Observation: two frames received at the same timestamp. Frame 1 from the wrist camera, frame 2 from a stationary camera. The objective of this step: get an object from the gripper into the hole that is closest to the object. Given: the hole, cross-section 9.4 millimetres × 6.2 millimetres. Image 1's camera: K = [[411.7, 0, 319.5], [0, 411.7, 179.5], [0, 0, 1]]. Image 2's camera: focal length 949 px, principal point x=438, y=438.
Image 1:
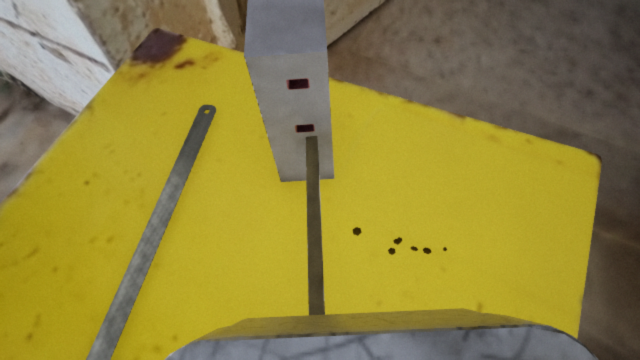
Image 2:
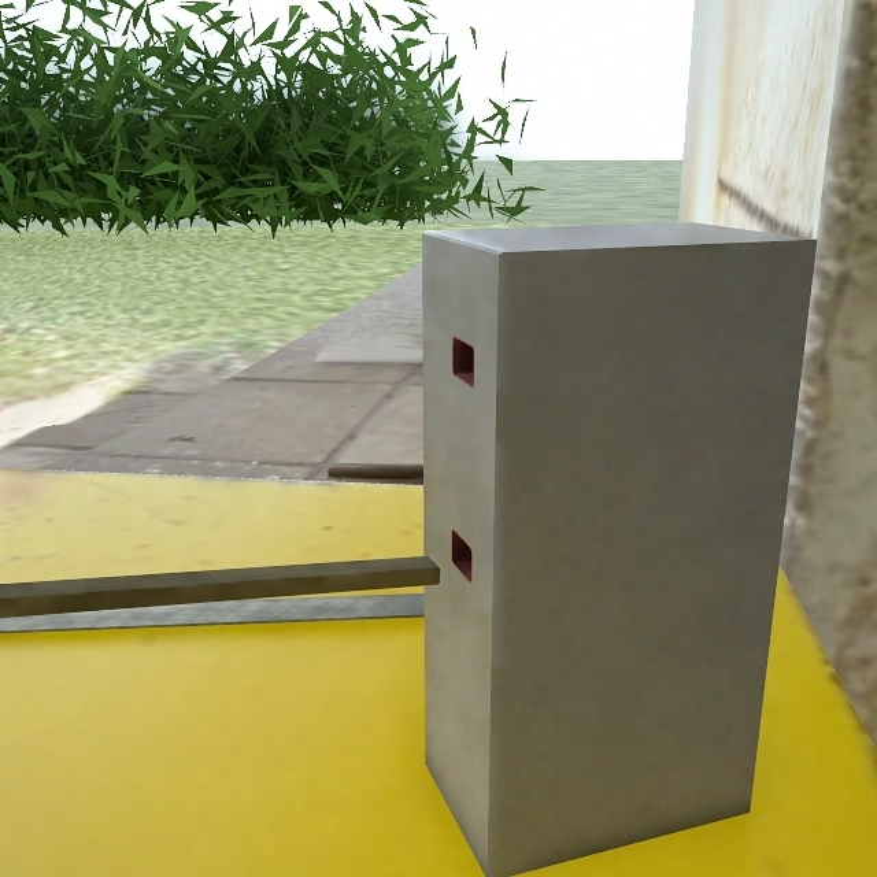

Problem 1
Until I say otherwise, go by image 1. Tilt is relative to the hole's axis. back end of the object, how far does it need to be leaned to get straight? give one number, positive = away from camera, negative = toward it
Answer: +5°
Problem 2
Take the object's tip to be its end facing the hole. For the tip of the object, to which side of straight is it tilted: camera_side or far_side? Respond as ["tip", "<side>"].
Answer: ["tip", "far_side"]
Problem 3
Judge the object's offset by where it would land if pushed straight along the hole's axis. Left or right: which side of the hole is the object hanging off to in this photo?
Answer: right
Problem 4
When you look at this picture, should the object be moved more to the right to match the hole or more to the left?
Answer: left
